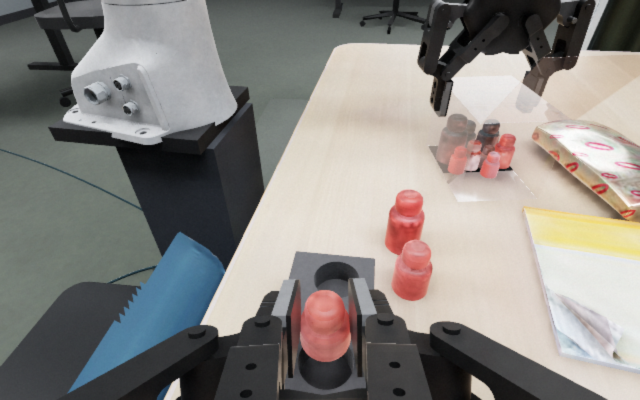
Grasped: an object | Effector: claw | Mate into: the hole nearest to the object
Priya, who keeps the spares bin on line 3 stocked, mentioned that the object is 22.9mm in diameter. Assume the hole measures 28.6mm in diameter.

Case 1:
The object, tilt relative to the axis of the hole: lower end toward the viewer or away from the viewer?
away
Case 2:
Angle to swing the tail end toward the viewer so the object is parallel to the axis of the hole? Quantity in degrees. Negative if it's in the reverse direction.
-5
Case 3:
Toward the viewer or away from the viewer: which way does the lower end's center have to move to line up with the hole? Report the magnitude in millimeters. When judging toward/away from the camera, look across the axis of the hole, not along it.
3.0 mm away
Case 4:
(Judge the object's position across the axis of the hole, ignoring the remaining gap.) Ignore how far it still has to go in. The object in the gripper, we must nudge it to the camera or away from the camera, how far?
Away from the camera, 3.0 mm.
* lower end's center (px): (325, 336)
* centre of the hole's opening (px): (326, 360)
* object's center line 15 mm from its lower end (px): (324, 320)
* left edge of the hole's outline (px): (297, 360)
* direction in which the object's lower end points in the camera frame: [0.03, 0.72, 0.69]
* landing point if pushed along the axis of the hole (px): (325, 366)
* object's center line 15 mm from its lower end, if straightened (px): (325, 318)
